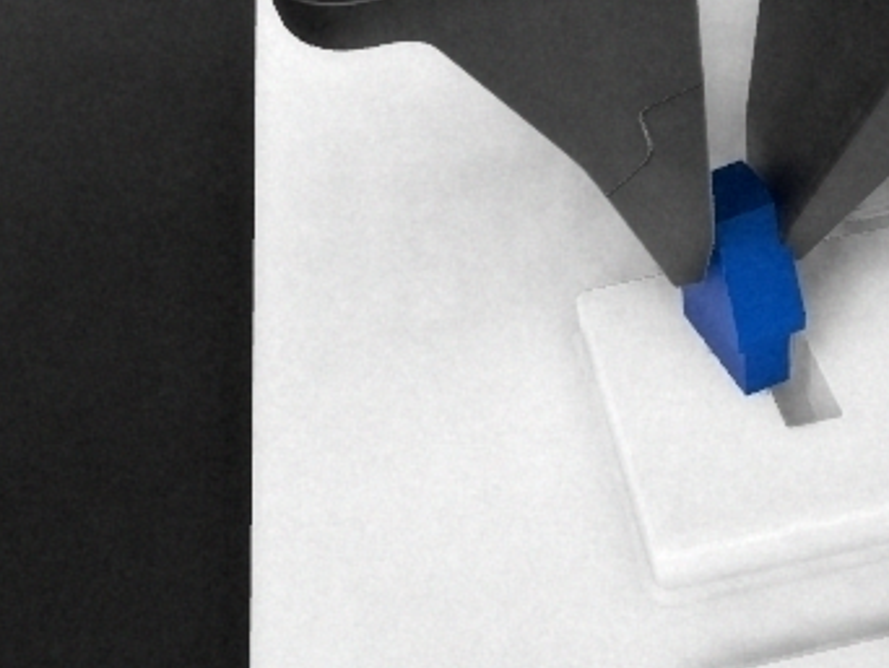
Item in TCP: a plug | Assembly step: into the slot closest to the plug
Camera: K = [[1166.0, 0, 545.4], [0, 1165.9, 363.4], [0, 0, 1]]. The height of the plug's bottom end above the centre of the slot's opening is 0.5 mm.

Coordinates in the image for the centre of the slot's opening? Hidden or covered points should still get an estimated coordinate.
x=791, y=368
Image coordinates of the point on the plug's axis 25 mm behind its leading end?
x=728, y=198
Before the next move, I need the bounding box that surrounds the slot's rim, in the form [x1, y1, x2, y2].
[742, 315, 844, 427]
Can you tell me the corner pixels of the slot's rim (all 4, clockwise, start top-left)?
x=742, y=326, x=795, y=315, x=844, y=414, x=786, y=427
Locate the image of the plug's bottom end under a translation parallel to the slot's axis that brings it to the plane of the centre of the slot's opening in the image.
x=734, y=347
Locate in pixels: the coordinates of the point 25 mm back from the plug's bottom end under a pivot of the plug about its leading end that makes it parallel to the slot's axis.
x=732, y=198
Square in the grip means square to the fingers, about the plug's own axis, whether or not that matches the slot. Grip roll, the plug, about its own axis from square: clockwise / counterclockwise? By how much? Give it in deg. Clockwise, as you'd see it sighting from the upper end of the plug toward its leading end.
counterclockwise, 12°
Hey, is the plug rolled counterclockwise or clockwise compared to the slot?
counterclockwise
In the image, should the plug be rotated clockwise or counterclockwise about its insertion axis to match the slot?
clockwise
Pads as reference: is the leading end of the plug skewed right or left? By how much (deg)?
0°
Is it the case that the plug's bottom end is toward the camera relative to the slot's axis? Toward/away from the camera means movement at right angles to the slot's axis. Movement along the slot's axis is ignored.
no
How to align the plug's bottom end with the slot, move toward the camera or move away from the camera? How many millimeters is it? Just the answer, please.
toward, 3.8 mm
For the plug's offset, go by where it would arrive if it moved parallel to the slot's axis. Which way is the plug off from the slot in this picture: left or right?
left
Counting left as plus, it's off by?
7.5 mm
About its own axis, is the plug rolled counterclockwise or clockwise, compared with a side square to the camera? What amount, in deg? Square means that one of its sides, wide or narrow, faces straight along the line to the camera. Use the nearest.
counterclockwise, 26°
